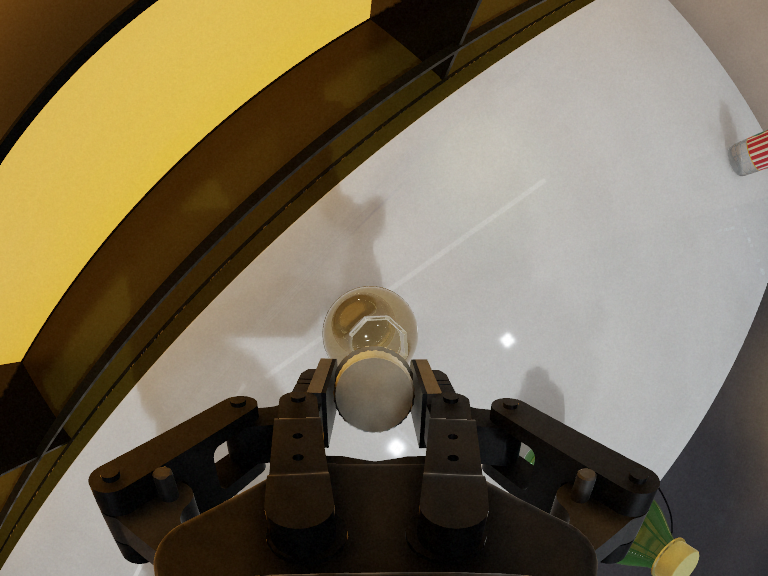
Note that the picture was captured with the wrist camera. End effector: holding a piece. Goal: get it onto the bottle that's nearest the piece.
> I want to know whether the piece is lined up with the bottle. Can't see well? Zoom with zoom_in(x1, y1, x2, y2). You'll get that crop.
zoom_in(280, 270, 470, 460)
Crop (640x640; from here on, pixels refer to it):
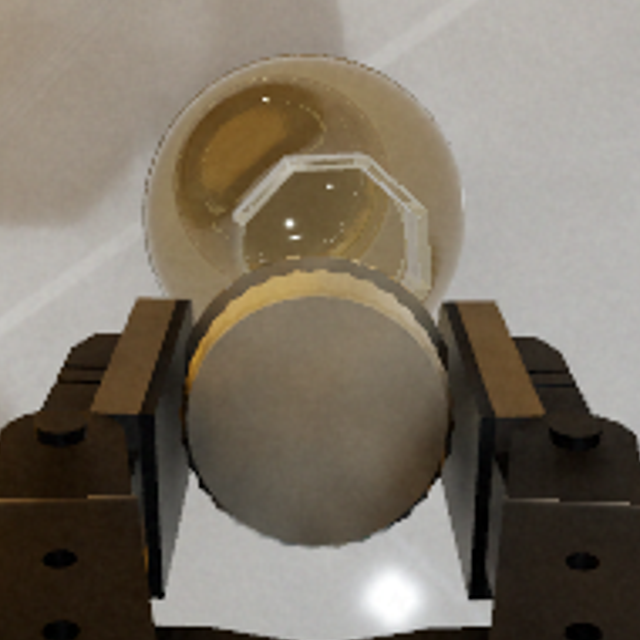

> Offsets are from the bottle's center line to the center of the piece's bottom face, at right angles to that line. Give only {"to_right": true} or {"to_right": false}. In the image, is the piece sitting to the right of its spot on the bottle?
{"to_right": false}

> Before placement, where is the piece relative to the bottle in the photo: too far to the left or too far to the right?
It's too far to the left.

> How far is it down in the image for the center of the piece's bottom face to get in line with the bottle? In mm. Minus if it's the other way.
-15.4

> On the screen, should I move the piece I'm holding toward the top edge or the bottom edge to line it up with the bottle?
top

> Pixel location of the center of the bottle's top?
(333, 255)

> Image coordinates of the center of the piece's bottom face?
(316, 390)

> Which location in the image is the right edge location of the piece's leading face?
(453, 388)

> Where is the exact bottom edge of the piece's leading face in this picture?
(316, 519)

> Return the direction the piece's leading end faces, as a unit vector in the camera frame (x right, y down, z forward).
[-0.03, 0.04, 1.00]

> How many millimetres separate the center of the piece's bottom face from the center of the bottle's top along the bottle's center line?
Unclear from nearly end-on: about 4 to 21 mm. A look from the side would help.

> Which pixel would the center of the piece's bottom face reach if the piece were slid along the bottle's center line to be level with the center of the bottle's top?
(311, 374)
